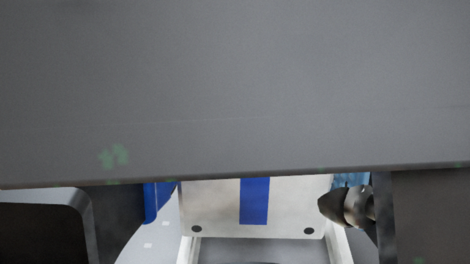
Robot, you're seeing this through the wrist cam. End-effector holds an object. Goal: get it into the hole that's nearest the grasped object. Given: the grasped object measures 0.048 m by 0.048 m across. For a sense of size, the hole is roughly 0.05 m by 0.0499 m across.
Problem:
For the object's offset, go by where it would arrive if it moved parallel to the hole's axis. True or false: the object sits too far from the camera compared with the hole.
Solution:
True

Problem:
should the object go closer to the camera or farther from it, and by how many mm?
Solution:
closer to the camera, 11.2 mm

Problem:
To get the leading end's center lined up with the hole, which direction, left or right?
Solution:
right

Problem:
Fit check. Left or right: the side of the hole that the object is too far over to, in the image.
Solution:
Left

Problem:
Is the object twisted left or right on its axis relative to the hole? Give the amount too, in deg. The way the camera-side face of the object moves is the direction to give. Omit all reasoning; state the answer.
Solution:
right, 1°

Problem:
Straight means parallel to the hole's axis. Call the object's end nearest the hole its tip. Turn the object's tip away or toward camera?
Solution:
toward

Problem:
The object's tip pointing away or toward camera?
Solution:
away
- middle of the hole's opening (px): [264, 231]
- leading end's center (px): [251, 190]
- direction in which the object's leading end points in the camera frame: [-0.01, 0.78, 0.62]
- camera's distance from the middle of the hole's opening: 19.4 cm
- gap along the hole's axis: 10.3 mm
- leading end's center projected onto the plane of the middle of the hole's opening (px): [250, 214]
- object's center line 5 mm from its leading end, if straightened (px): [252, 178]
